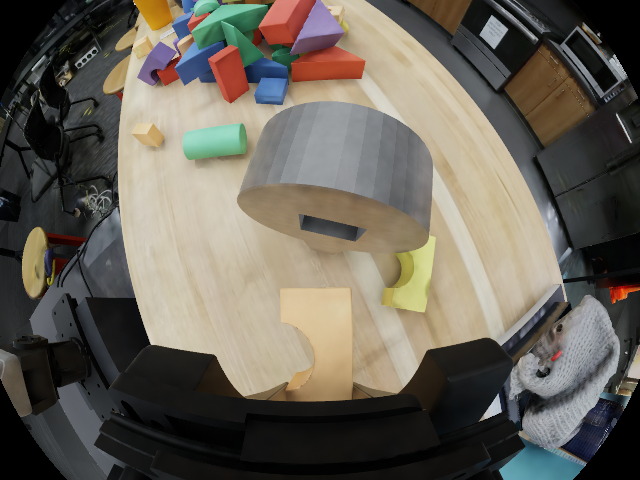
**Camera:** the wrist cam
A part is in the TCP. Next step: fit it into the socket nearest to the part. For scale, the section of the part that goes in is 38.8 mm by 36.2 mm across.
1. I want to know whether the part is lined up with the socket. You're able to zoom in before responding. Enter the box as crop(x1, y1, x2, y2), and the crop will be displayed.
crop(170, 180, 430, 440)
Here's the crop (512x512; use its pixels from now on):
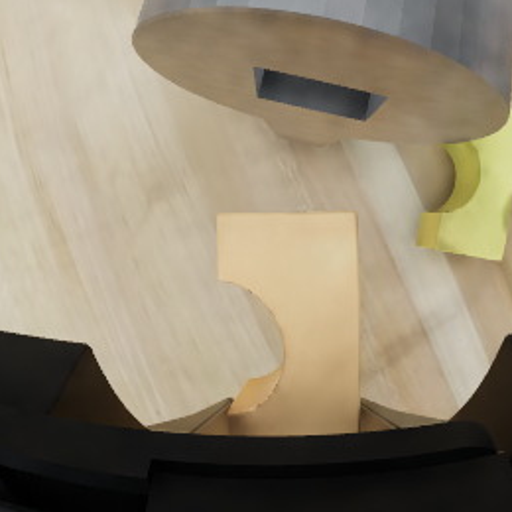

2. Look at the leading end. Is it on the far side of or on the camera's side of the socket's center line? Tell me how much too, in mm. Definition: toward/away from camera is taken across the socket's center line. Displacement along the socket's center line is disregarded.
Hard to tell from this view: probably between 3 mm to the camera's side and 8 mm to the far side. I'd look again from closer, or from another side.

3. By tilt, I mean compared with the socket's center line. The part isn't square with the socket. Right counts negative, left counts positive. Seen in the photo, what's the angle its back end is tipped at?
-13°

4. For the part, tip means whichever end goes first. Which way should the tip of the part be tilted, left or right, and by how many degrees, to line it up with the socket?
Right, 13 degrees

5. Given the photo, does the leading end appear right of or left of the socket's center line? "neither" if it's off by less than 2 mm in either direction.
neither

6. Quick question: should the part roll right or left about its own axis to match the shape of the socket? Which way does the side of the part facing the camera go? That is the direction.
Right

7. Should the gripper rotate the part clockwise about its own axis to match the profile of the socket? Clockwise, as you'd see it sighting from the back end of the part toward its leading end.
Yes

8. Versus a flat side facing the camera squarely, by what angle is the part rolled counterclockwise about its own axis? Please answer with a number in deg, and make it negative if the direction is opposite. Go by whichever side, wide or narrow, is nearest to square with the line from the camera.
5

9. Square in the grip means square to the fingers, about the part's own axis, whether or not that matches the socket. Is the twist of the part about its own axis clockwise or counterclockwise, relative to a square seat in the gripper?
Counterclockwise

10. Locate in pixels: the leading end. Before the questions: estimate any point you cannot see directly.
[291, 212]

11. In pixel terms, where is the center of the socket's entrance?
[315, 97]

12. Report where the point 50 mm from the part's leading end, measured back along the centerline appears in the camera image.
[294, 371]

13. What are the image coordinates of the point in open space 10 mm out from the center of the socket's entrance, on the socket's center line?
[309, 127]

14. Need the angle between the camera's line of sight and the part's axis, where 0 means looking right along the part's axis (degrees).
89 degrees

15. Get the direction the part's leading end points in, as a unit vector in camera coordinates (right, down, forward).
[-0.02, -0.98, 0.21]

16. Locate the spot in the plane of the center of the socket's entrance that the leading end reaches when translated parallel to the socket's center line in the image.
[316, 97]

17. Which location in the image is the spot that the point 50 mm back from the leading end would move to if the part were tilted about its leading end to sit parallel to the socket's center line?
[256, 366]
